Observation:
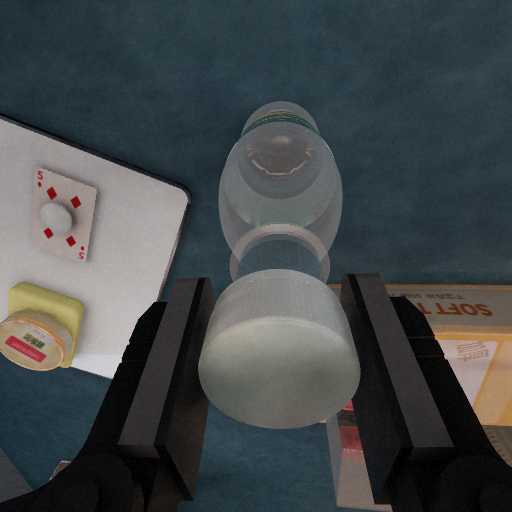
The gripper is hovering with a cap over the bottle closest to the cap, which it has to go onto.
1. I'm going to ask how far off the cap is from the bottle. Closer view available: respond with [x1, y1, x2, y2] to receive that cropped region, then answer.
[190, 230, 400, 440]
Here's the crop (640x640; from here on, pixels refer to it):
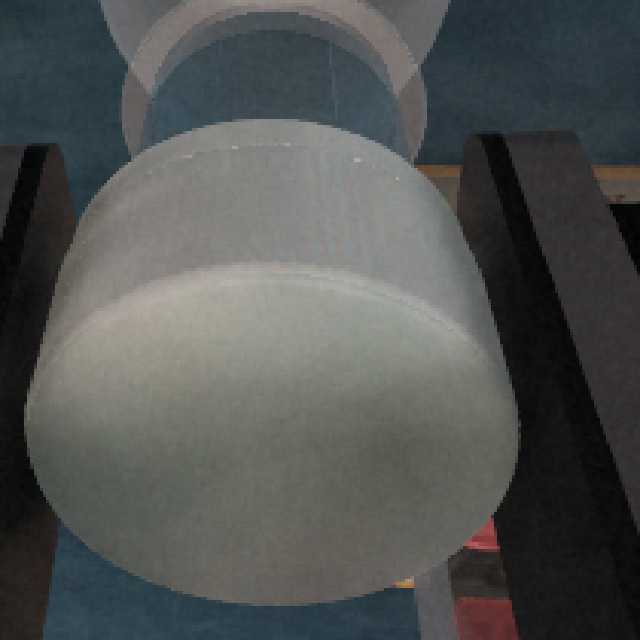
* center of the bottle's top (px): (272, 224)
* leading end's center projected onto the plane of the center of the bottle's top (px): (267, 198)
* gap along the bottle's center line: 11 mm
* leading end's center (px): (267, 284)
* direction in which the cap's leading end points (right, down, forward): [0.05, -0.50, 0.87]
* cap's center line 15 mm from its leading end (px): (269, 443)
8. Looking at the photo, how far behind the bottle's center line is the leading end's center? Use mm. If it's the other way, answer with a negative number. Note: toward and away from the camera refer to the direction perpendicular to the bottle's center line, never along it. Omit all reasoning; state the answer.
-3
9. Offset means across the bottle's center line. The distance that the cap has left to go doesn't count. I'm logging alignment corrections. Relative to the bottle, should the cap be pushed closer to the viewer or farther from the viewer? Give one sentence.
It should be pushed farther from the viewer.
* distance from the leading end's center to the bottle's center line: 3 mm
